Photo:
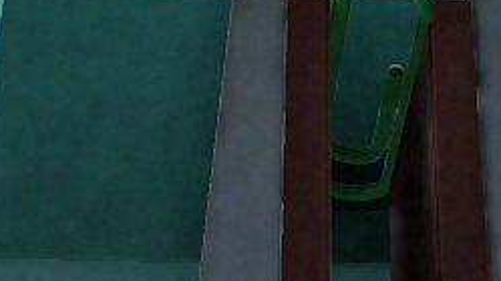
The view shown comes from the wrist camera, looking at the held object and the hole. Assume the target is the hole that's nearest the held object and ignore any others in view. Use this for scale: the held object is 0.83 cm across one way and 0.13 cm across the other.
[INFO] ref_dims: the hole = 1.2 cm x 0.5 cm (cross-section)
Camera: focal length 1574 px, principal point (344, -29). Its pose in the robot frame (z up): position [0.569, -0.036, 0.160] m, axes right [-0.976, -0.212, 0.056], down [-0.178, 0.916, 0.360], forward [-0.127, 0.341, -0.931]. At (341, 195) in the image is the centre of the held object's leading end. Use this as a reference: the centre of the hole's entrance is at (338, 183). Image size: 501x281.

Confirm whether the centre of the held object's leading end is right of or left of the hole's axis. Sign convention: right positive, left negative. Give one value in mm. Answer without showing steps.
0
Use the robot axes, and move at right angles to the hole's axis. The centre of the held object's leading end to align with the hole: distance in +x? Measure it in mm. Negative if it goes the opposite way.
0
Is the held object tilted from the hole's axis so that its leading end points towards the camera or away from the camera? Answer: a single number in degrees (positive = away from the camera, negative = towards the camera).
-1
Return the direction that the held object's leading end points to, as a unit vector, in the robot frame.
[-0.12, 0.85, -0.52]
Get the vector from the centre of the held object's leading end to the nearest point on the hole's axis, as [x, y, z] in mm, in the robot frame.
[0.2, -0.9, -1.5]
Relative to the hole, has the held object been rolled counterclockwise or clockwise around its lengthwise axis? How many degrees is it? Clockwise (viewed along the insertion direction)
Clockwise, 12 degrees
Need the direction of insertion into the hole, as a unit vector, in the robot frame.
[-0.13, 0.83, -0.54]
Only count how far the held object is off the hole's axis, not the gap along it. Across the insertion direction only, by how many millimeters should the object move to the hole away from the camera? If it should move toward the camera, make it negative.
+2 mm
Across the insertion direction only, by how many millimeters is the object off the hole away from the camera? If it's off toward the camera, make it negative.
-2 mm
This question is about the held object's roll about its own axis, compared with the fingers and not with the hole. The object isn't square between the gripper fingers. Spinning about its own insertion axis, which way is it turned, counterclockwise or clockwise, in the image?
clockwise
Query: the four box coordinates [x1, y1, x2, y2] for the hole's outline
[265, 154, 411, 212]
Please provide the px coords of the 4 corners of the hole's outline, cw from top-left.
(266, 154), (409, 159), (411, 212), (265, 208)
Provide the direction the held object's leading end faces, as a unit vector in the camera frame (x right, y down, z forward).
[-0.10, 0.61, 0.79]
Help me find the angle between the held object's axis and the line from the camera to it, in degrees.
30 degrees
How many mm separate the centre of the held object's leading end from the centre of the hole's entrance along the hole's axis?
1 mm
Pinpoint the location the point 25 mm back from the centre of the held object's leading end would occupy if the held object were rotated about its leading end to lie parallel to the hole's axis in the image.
(371, 22)
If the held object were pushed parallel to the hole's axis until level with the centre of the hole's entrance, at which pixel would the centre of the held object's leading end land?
(340, 202)
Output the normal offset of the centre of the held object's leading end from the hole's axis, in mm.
2 mm
